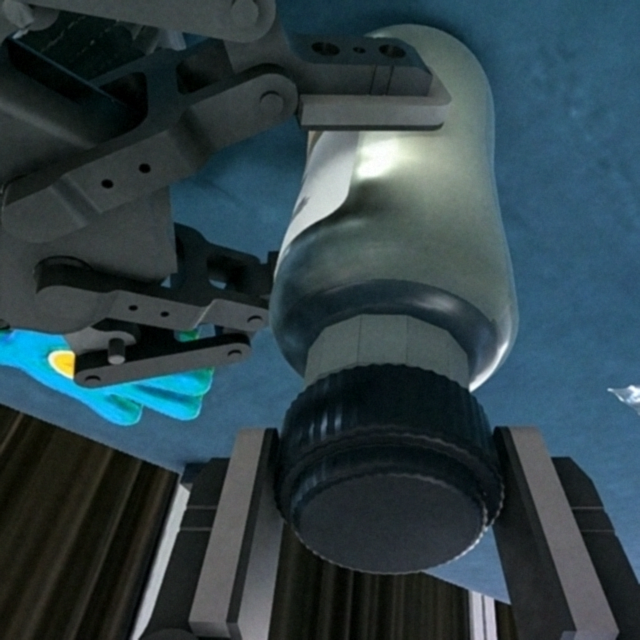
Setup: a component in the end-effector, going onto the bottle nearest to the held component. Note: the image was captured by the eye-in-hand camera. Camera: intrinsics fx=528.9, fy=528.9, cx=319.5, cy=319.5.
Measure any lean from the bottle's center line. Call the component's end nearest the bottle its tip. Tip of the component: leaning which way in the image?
Left
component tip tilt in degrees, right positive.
-4.9
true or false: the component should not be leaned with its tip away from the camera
true
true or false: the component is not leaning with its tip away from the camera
false
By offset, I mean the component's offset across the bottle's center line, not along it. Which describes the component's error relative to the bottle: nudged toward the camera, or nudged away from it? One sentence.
It's nudged toward the camera.
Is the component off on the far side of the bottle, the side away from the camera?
No
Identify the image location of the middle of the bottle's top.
(385, 410)
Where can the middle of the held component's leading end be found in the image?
(383, 437)
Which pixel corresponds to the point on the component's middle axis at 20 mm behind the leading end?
(389, 528)
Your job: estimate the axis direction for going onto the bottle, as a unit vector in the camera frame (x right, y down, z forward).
[0.12, -0.76, 0.64]
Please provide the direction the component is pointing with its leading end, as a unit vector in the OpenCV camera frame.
[0.05, -0.61, 0.79]
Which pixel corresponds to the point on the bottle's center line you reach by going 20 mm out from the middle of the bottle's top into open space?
(380, 502)
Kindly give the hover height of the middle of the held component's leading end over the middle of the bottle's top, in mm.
7 mm
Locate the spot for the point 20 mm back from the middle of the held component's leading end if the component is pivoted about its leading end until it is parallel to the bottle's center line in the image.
(378, 538)
